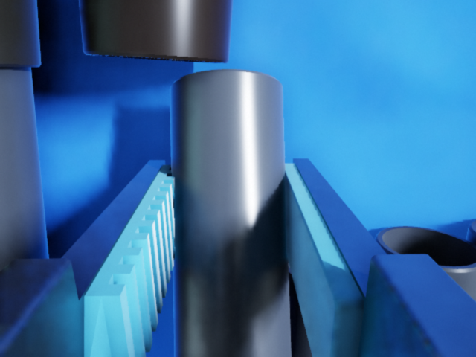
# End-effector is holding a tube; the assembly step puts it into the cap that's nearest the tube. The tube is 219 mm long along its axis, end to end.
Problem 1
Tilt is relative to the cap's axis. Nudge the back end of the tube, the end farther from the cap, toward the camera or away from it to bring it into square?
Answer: Away from it
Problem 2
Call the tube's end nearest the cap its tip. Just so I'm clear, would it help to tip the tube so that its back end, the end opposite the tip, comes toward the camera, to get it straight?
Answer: No
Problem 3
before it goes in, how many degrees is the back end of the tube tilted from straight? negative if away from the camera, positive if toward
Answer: +19°
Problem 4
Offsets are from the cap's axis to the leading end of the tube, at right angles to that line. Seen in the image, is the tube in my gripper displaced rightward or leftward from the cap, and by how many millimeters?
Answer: Rightward, 14.6 mm
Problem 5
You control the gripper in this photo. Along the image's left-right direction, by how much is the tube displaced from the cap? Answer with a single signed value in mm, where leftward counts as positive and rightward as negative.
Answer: -14.6 mm
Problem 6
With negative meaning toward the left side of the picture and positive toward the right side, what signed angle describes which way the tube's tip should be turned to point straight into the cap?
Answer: +2°
